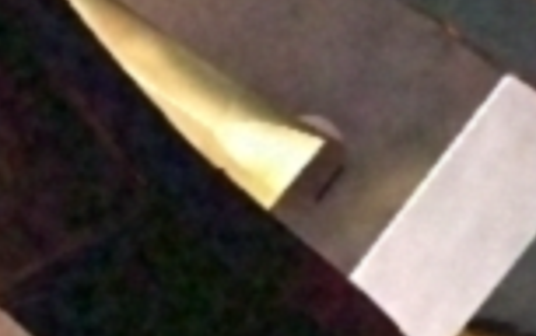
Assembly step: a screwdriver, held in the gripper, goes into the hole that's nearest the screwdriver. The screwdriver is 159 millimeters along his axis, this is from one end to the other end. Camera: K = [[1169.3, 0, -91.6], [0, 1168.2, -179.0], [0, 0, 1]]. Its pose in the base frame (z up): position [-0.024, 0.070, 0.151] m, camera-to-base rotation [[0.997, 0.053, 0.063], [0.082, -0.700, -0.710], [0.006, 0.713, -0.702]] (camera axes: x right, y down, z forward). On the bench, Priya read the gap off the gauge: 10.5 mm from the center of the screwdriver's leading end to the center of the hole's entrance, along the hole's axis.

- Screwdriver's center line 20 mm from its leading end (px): [196, 108]
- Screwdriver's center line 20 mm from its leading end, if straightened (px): [191, 121]
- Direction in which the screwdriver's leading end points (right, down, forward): [0.74, 0.52, 0.43]
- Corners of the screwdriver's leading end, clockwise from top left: [312, 127], [328, 142], [269, 214], [254, 198]
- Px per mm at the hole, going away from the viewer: 5.9
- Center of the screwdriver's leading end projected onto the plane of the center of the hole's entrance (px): [338, 193]
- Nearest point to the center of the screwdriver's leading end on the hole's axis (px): [253, 143]
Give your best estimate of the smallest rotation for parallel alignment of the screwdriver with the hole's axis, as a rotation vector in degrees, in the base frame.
[2, 3, 3]
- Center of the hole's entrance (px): [300, 167]
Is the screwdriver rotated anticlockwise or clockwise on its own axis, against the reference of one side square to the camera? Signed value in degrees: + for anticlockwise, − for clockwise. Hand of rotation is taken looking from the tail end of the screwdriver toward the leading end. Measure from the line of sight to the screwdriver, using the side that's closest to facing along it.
-9.4
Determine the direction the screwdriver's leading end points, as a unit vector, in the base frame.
[0.79, -0.61, 0.07]
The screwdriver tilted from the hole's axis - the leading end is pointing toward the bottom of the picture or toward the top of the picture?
Down
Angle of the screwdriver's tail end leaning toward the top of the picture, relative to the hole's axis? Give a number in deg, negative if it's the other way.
+5.1
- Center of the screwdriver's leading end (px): [291, 170]
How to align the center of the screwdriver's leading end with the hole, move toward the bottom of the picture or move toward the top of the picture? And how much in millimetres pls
1.0 mm up
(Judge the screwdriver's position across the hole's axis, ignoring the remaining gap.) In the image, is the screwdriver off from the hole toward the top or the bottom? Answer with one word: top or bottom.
bottom
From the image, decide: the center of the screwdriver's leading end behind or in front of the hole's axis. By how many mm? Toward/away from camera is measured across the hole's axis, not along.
7.5 mm in front
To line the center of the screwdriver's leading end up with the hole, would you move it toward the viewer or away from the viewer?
Away
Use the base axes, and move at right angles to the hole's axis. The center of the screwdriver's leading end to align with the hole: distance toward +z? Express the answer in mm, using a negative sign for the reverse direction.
-6.0
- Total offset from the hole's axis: 7.6 mm
